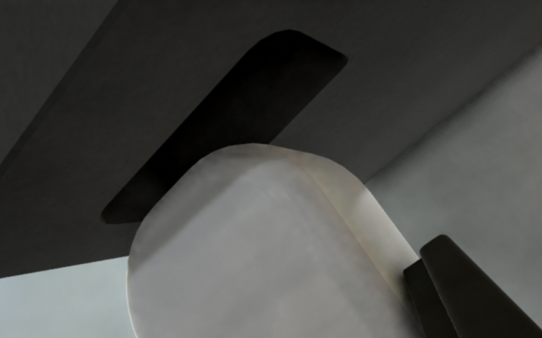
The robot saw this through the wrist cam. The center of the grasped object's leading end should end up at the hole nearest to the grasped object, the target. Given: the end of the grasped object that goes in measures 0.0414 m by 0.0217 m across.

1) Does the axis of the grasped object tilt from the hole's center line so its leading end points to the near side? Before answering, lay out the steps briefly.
If it were straight, the grasped object would be seen about 68° from end-on
It's seen about 64° from end-on
Its rear end leans 68 - 64 = 4° to the near side, so its leading end points to the far side
Answer: No
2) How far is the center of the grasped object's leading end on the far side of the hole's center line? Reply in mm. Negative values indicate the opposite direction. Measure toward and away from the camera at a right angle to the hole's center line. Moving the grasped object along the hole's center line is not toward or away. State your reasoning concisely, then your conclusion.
Leading end at [204, 186], hole at [223, 142]
Gap along the axis ≈ 3.0 mm
Pushed straight in, it lands at [195, 172]
Its miss has a component of 11.4 px to the far side
Scale that way ≈ 2.45 px/mm
Offset = 11.4 / 2.45 = 4.7 mm
Answer: 4.7
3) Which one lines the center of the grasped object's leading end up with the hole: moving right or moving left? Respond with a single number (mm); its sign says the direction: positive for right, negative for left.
6.7
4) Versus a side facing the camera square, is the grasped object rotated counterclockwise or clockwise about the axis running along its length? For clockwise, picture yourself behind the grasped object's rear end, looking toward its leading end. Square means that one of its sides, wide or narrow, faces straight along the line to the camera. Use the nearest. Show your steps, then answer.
Across its leading end, its midline runs from [167, 224] to [245, 145]
Square to the camera, that would run from [148, 218] to [258, 155]
So it's rolled about 33° counterclockwise
Answer: Counterclockwise
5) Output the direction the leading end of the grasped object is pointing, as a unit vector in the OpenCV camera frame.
[-0.51, -0.78, 0.37]
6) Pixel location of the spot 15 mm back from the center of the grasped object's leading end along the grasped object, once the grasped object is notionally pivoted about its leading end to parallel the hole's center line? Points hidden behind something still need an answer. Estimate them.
[248, 260]
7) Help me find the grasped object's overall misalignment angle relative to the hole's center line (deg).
4
